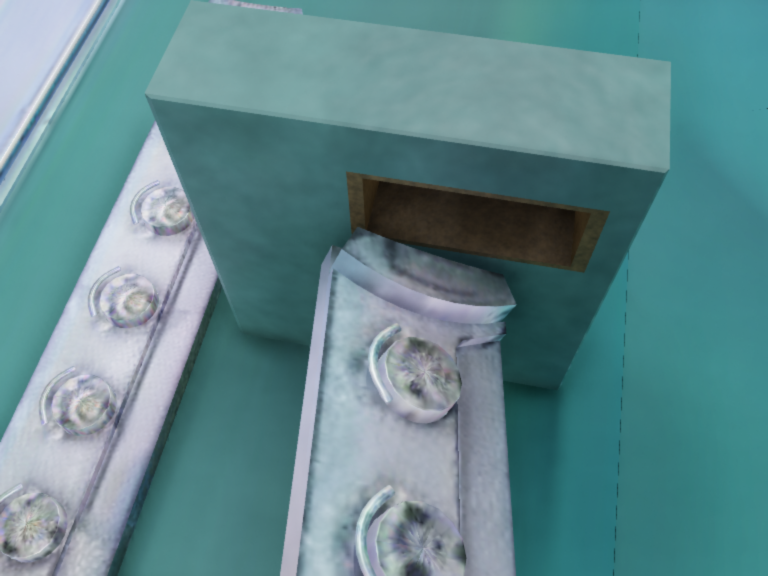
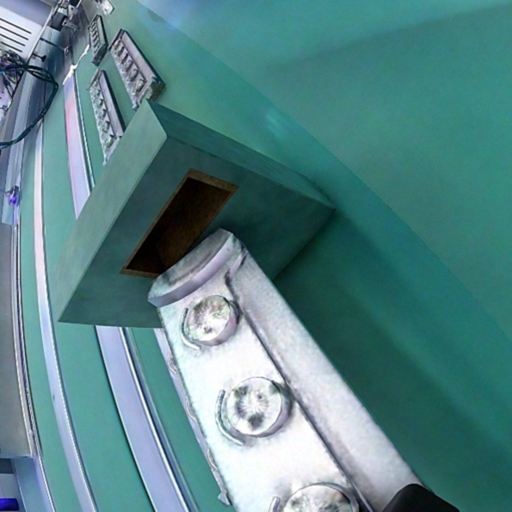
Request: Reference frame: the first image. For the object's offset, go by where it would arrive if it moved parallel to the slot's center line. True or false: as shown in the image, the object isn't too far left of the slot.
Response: False

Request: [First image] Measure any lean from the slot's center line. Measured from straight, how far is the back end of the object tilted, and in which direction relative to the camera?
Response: 10°, toward the camera

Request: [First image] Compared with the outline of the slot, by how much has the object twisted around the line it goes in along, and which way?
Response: Clockwise, 23°.

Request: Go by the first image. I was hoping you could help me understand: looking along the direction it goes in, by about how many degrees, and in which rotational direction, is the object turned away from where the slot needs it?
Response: 23° clockwise

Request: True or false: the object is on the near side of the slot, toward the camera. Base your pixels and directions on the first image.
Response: False

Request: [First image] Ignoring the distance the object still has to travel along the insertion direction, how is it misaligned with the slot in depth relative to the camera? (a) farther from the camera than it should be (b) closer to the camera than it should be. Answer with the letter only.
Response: a

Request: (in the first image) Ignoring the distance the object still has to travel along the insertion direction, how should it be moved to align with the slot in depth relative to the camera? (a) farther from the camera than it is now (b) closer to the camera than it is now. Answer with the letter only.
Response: b

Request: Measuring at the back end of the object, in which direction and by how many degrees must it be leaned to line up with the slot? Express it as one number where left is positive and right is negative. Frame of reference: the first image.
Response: +9°

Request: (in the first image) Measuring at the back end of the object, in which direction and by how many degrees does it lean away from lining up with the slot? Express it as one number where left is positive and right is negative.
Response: -9°

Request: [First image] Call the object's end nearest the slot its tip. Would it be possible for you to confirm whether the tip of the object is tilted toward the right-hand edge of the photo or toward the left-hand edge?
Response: It is tilted toward the left-hand edge.
